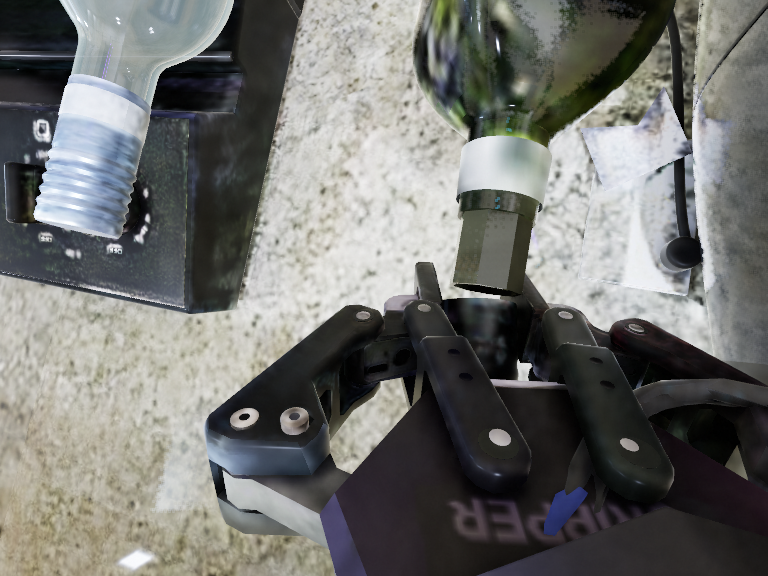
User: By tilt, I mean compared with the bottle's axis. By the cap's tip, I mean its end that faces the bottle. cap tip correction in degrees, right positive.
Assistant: 9.3
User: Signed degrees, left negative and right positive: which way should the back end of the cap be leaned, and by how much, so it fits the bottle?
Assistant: -9.3°
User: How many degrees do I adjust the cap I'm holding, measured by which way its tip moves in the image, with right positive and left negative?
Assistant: 9.3°
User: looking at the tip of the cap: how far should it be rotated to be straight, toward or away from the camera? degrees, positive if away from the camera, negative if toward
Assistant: -5.1°
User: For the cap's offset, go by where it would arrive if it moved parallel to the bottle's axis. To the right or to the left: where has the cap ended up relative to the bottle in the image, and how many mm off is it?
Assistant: To the left, 3 mm
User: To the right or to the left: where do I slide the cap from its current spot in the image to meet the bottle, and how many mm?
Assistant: To the right, 3 mm
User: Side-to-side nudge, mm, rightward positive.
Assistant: 3 mm
